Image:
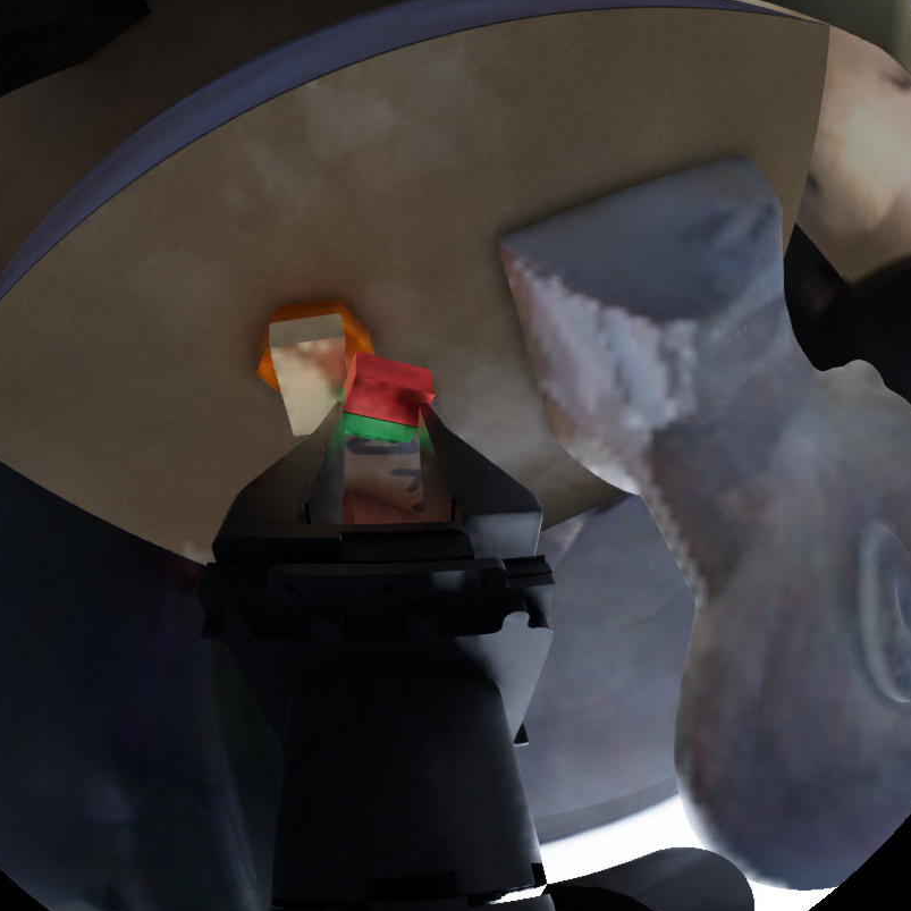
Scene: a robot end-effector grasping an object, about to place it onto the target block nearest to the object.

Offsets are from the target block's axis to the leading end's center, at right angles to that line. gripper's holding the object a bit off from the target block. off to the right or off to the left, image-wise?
to the right
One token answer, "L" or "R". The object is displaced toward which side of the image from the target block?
R
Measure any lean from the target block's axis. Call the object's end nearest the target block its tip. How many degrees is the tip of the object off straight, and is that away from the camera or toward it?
9.8°, away from the camera
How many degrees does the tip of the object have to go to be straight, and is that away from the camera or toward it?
9.8°, toward the camera
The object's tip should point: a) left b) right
a
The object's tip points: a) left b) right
b
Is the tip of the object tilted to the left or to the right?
The tip is tilted to the right.
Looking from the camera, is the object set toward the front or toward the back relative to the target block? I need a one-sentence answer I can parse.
It is set toward the front.
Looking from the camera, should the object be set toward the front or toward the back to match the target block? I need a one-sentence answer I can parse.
It should be set toward the back.
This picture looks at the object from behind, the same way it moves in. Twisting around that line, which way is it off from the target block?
Clockwise.
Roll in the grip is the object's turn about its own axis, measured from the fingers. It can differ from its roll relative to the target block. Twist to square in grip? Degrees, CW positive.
-19.7°
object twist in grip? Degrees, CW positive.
+19.7°
